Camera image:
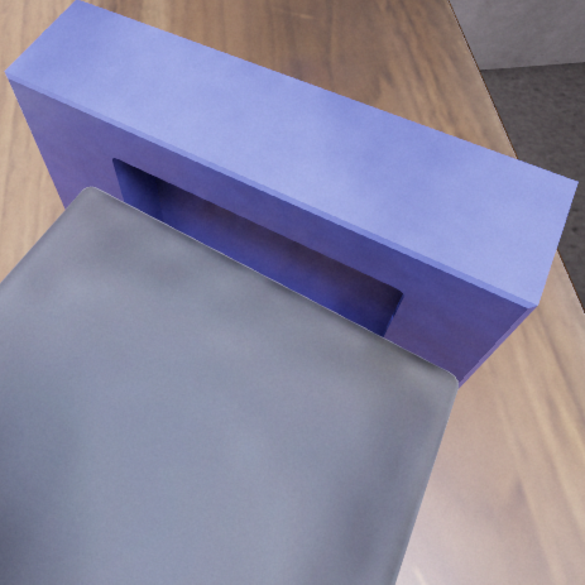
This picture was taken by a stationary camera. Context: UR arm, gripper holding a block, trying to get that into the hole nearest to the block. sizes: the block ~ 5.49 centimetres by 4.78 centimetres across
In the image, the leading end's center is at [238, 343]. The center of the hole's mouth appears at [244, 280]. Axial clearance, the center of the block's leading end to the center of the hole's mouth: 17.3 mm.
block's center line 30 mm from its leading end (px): [135, 522]
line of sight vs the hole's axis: 68°
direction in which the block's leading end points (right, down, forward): [0.51, -0.66, 0.55]
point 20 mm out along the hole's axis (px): [193, 366]
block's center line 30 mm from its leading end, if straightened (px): [134, 524]
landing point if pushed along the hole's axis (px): [286, 259]
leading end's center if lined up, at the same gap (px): [200, 354]

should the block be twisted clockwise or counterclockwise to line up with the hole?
counterclockwise

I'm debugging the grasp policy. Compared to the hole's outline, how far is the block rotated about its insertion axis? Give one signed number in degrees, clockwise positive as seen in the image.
4°

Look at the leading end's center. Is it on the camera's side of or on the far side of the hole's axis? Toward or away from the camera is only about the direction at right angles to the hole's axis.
camera's side

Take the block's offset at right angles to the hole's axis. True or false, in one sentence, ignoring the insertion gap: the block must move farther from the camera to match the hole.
True, it must move farther from the camera.

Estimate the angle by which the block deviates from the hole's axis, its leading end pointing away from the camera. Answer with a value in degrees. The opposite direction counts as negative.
+7
